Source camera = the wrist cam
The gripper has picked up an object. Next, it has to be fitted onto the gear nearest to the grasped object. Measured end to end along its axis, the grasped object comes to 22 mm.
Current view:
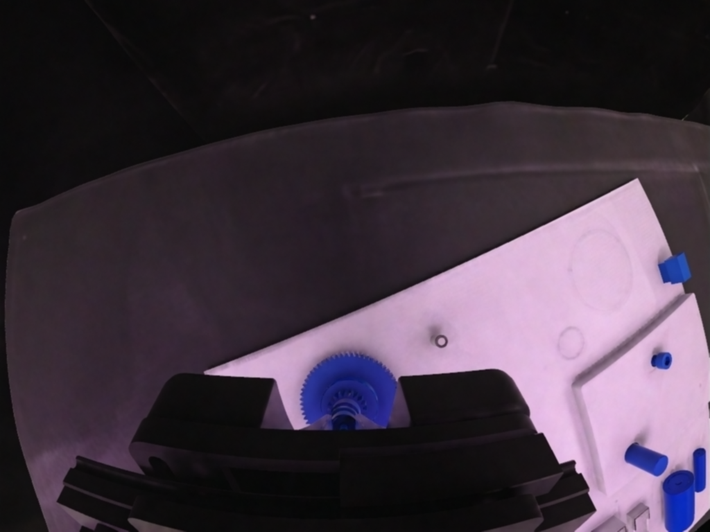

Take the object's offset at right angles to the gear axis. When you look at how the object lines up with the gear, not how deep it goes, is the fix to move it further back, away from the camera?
No
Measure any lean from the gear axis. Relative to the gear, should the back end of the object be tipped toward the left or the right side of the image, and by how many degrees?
Toward the left side, 4.5 degrees
